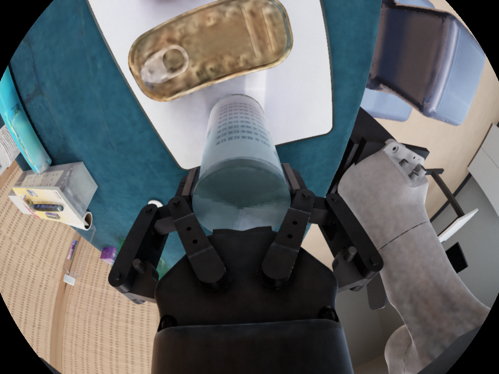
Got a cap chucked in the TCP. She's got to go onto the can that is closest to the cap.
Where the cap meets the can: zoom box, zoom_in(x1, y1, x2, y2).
zoom_in(180, 110, 330, 260)
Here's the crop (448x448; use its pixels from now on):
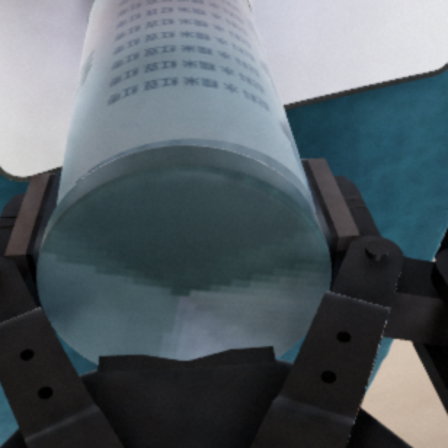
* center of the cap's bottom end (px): (183, 268)
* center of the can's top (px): (186, 243)
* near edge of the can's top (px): (180, 138)
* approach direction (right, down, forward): [-0.08, -0.74, 0.67]
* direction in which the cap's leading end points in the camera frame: [-0.06, -0.61, 0.79]
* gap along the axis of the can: 8.0 mm
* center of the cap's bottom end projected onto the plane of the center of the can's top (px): (181, 242)
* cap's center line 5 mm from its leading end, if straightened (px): (184, 285)
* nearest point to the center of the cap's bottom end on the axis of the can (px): (188, 269)

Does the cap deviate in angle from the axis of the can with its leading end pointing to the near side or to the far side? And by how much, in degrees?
10 degrees to the far side

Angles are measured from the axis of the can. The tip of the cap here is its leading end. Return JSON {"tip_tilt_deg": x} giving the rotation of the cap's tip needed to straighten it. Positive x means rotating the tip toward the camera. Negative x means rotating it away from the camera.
{"tip_tilt_deg": 10}
